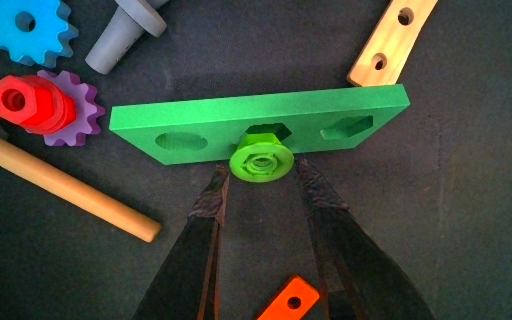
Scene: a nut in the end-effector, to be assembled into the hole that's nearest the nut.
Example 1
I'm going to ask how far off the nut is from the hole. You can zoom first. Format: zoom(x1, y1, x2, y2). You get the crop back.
zoom(210, 80, 350, 220)
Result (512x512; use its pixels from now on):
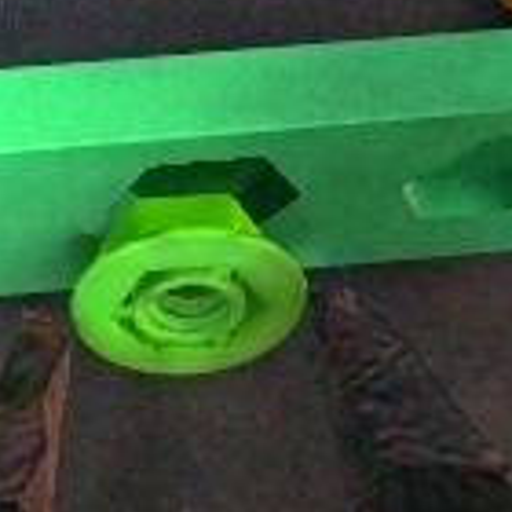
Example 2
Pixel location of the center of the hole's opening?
x=203, y=204
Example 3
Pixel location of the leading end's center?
x=182, y=250
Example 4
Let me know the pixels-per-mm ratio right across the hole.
6.2
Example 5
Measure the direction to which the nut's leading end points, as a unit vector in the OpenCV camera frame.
[-0.07, -0.78, 0.62]
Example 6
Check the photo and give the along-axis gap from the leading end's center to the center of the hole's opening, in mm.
7.6 mm
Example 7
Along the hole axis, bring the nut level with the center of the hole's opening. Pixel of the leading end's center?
x=178, y=206
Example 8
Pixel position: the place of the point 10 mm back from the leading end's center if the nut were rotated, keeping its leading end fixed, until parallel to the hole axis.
x=189, y=311
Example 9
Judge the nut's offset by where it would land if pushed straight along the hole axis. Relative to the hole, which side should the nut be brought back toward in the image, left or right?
Right
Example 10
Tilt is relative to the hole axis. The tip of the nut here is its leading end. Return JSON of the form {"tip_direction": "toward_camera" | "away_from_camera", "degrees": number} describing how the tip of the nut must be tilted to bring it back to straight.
{"tip_direction": "toward_camera", "degrees": 20}
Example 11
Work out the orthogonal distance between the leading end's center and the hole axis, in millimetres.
4.0 mm
